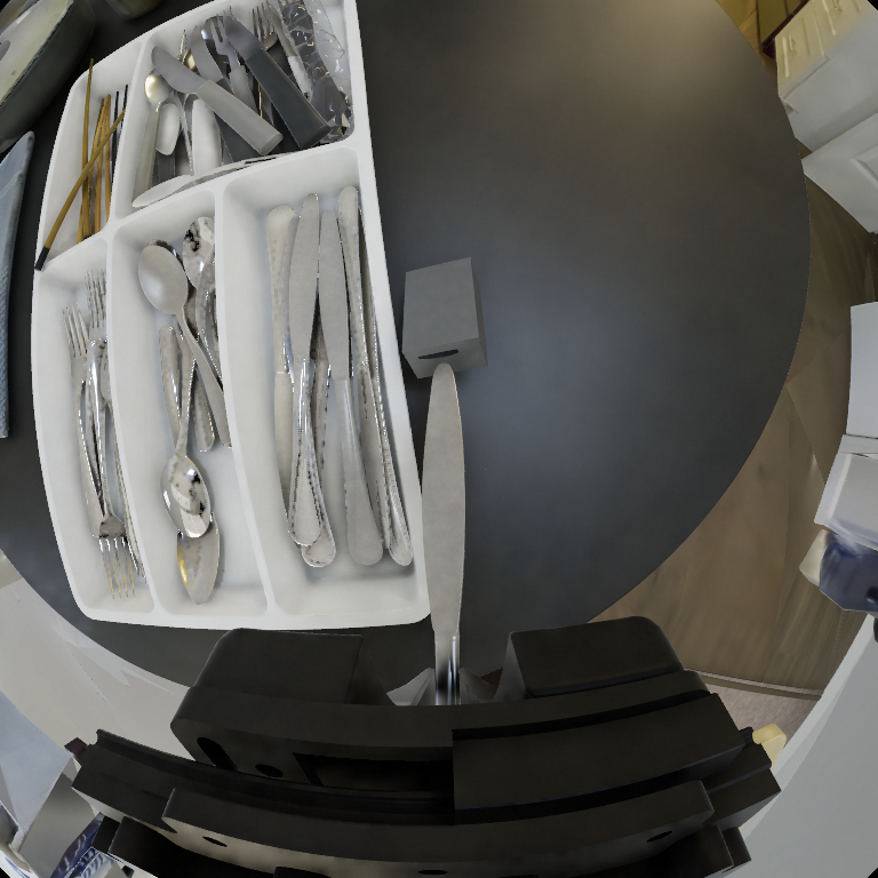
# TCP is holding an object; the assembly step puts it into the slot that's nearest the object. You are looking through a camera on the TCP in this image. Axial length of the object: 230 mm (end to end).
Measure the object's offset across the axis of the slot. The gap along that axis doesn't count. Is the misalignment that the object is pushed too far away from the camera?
Yes
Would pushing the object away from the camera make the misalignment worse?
Yes
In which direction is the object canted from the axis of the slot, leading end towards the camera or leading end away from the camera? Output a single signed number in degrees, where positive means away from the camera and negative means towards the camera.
-9
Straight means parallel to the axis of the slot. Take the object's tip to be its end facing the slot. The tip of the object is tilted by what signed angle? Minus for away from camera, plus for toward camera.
+9°
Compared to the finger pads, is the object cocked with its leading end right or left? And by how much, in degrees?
1° right
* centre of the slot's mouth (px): [438, 355]
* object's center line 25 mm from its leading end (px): [444, 414]
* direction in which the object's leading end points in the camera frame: [-0.01, -0.95, 0.32]
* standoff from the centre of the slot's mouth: 2.3 mm
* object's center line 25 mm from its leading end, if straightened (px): [444, 410]
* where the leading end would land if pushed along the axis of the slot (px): [442, 358]
